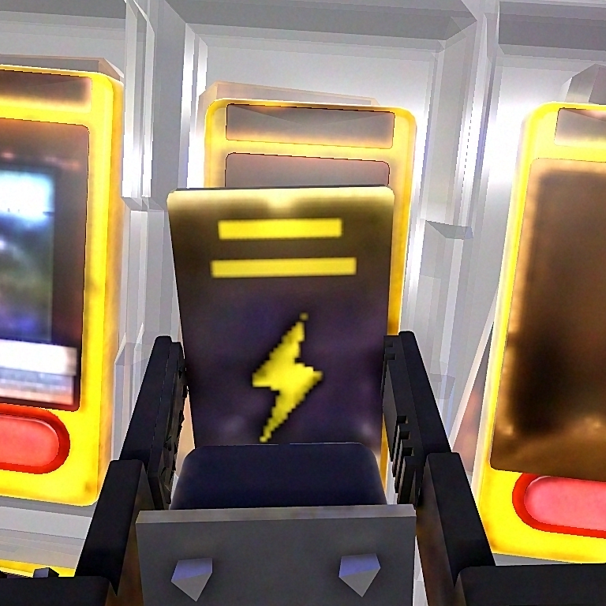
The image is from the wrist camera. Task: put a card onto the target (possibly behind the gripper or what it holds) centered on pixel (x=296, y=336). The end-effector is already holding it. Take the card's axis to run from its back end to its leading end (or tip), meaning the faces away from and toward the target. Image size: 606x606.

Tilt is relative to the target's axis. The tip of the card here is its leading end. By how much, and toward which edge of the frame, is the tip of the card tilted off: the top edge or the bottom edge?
17° toward the top edge
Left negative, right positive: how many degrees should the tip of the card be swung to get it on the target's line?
6°
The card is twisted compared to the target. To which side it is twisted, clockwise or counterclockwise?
Counterclockwise
